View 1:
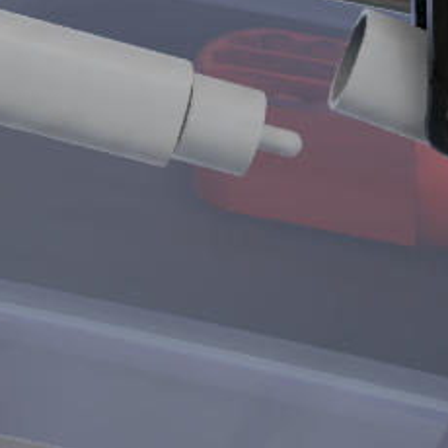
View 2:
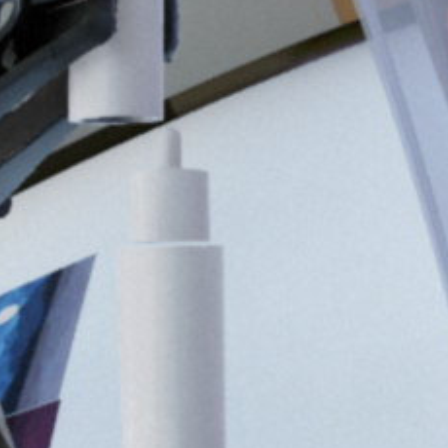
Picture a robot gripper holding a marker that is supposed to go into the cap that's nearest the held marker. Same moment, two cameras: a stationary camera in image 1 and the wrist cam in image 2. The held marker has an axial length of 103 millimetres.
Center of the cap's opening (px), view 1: (349, 58)
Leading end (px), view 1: (301, 147)
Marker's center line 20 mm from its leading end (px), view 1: (139, 103)
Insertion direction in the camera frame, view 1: [0.94, 0.35, 0.08]
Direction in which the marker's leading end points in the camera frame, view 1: [0.95, 0.25, 0.18]
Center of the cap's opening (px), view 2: (116, 120)
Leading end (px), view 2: (169, 126)
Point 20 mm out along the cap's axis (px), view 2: (118, 255)
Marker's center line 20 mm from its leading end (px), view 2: (171, 279)
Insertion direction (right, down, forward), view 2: [-0.01, -0.98, -0.18]
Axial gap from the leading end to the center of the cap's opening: 2 mm
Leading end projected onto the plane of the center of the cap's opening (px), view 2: (169, 113)
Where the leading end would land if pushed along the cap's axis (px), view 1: (315, 152)
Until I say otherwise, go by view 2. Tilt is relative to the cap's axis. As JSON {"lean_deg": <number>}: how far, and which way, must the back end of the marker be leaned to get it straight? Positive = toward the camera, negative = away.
{"lean_deg": -8.0}
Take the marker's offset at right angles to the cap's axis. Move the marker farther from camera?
Yes
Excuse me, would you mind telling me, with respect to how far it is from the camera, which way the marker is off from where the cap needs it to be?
Too near the camera
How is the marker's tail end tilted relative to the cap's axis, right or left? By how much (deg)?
0.5 deg left
